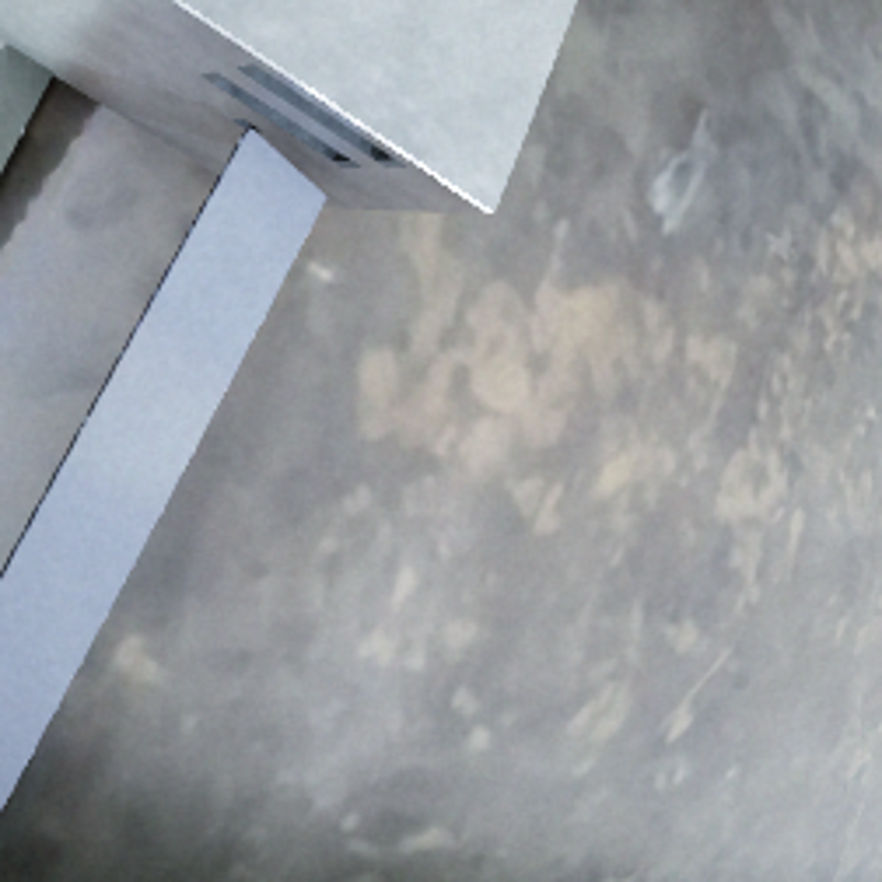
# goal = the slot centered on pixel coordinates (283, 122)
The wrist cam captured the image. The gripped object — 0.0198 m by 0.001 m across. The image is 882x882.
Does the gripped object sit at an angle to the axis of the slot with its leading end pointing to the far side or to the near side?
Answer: Far side
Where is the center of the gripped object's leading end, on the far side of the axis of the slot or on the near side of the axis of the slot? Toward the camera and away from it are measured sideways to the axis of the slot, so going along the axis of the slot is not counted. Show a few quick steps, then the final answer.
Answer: Leading end at [287, 162], slot at [283, 122]
Gap along the axis ≈ 2.7 mm
Pushed straight in, it lands at [294, 148]
Its miss has a component of 18.1 px to the far side
Scale that way ≈ 1.79 px/mm
Offset = 18.1 / 1.79 = 10.1 mm
=> Far side
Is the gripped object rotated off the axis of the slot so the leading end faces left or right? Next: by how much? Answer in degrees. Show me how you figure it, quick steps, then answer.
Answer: Leading end at [287, 162]
50 mm back along its center line: [133, 449]
If it were straight, that would be at [149, 457]
The difference has a component of 17.8 px left
At about 6.82 px/mm, that's 17.8 / 6.82 = 2.6 mm
Its rear end leans asin(2.6 / 50) = 3° that way, so its leading end points right
=> Right, 3°
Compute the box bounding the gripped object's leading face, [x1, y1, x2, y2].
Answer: [246, 127, 326, 196]
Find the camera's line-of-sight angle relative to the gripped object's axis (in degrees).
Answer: 71°
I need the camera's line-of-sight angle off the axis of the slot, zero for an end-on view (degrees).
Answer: 74°
